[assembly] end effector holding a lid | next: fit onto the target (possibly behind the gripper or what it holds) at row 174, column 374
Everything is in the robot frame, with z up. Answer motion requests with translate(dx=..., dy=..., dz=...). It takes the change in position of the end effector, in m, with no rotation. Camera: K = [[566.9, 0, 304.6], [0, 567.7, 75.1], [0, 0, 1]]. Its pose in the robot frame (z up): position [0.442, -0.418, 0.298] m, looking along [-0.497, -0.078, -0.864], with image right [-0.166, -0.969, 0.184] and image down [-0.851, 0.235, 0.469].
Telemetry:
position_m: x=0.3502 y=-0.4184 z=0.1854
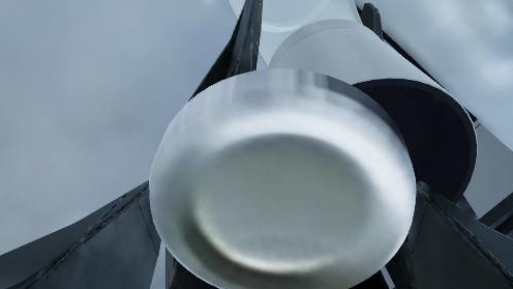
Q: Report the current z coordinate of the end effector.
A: 0.1854 m
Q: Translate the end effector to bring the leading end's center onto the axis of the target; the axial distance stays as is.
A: translate(dx=-0.0119, dy=-0.0251, dz=0.0000)
